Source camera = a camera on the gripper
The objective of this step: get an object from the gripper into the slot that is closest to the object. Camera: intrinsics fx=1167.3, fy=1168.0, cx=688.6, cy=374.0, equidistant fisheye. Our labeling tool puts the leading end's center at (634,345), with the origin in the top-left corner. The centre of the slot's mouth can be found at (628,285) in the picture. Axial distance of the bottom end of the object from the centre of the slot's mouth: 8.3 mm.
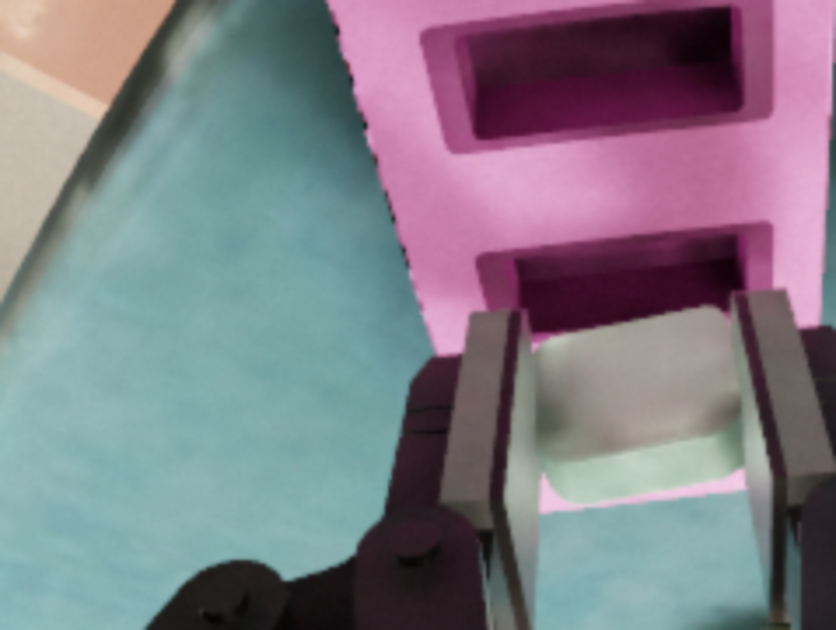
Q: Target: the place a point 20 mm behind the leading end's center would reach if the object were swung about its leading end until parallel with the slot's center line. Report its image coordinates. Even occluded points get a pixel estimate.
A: (647,467)
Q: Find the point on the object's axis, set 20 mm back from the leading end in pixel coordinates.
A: (645,463)
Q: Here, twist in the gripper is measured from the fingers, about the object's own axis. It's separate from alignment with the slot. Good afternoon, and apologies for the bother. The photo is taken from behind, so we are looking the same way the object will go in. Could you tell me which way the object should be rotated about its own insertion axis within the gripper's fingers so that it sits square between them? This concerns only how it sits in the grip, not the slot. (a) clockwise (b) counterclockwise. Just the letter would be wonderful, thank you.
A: a
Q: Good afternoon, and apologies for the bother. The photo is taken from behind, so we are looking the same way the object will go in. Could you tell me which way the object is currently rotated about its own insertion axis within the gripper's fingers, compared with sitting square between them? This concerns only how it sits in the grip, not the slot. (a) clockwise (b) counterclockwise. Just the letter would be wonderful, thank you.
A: b
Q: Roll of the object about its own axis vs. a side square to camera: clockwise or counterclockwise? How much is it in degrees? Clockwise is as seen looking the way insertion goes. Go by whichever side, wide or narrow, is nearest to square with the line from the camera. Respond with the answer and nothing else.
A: counterclockwise, 9.2 degrees
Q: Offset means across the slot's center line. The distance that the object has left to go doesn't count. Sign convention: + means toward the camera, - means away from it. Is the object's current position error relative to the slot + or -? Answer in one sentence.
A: The error is -.
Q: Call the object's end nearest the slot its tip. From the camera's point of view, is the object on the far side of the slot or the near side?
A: The far side
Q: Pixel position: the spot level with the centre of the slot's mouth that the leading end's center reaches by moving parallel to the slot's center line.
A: (629,300)
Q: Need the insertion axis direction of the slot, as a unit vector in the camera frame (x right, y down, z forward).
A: [-0.11, -0.77, 0.62]
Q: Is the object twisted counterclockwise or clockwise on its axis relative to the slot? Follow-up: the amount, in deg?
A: counterclockwise, 7.7 degrees
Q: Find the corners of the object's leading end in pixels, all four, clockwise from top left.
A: (532,340), (722,302), (734,350), (551,386)
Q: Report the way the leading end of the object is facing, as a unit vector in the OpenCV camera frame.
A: [-0.10, -0.75, 0.66]
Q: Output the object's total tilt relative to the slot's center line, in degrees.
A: 2.6 degrees
